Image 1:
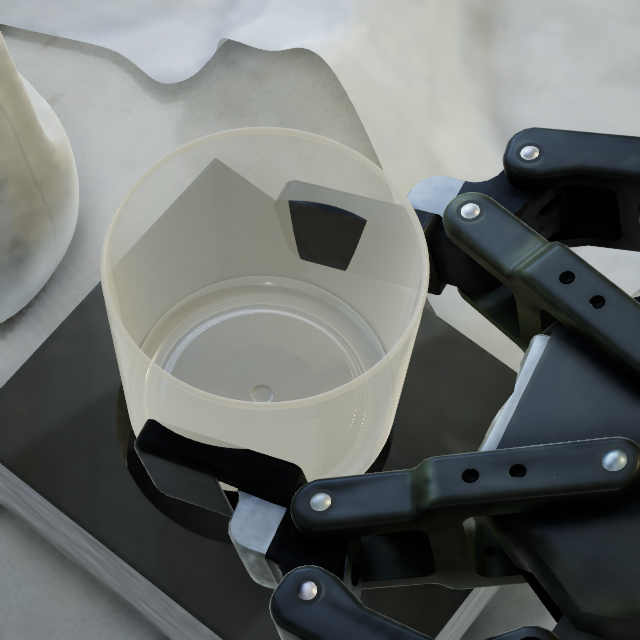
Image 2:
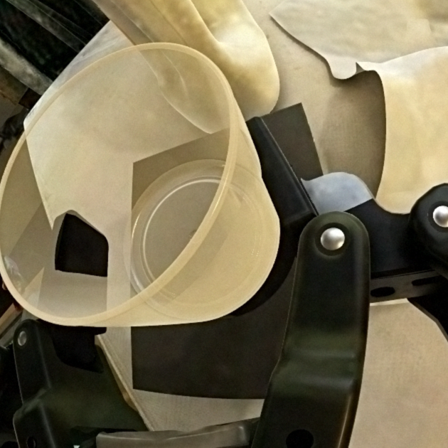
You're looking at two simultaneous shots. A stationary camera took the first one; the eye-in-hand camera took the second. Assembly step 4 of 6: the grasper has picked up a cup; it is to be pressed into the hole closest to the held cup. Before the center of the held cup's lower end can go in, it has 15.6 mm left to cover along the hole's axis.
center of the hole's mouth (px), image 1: (256, 411)
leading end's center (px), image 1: (262, 398)
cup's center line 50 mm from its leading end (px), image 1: (264, 285)
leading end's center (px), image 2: (197, 237)
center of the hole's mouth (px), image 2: (218, 237)
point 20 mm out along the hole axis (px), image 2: (193, 225)
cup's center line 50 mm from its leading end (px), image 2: (109, 178)
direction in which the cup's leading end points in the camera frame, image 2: [0.43, 0.43, 0.79]
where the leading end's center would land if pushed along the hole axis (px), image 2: (216, 245)
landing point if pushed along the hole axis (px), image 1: (263, 422)

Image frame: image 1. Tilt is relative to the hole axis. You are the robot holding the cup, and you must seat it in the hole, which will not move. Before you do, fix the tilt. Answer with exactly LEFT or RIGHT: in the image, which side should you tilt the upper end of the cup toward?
LEFT

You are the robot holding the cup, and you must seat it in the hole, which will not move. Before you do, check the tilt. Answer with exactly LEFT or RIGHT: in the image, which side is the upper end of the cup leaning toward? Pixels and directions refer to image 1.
RIGHT

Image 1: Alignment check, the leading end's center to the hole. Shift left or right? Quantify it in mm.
left, 1.6 mm

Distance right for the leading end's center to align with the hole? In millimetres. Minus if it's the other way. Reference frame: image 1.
-1.6

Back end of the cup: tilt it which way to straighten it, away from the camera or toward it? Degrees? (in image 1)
Toward the camera, 5°

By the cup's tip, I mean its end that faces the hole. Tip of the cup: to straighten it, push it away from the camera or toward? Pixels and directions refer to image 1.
Away

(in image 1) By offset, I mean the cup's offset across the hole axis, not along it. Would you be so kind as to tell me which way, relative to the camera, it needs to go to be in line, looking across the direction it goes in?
Away from the camera

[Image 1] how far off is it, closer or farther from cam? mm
closer, 2.9 mm
